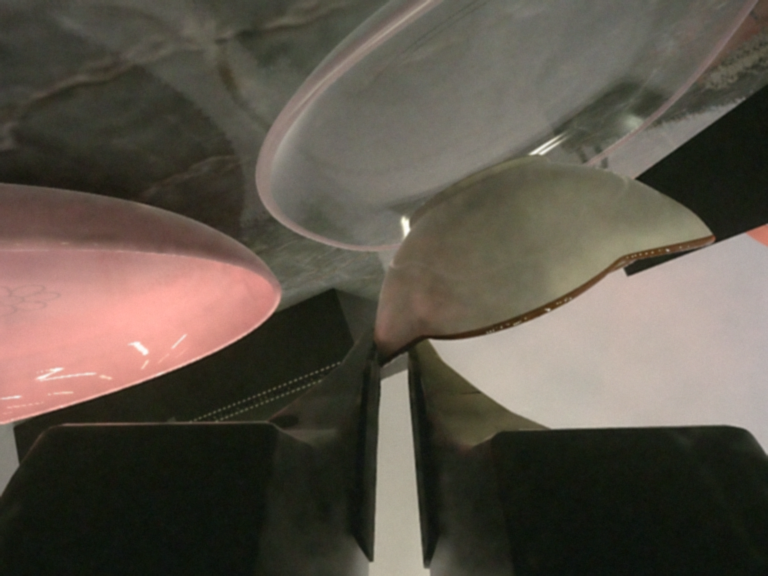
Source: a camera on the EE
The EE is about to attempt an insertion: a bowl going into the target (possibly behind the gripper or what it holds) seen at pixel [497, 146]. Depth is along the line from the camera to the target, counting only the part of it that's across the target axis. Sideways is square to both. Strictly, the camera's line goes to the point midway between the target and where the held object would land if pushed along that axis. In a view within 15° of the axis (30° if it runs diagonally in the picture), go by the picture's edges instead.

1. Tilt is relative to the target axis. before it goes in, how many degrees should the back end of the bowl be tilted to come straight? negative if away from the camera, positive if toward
+4°

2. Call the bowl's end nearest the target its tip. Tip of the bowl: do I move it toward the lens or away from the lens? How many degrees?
Away from the lens, 4°

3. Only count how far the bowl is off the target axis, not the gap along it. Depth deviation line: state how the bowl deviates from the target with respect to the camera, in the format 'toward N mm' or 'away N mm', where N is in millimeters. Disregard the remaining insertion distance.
away 5.3 mm

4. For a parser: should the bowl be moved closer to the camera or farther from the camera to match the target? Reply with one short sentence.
It should be moved closer to the camera.

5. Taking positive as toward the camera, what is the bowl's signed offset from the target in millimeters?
-5.3 mm

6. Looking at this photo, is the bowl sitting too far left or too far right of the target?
It's sitting too far left.
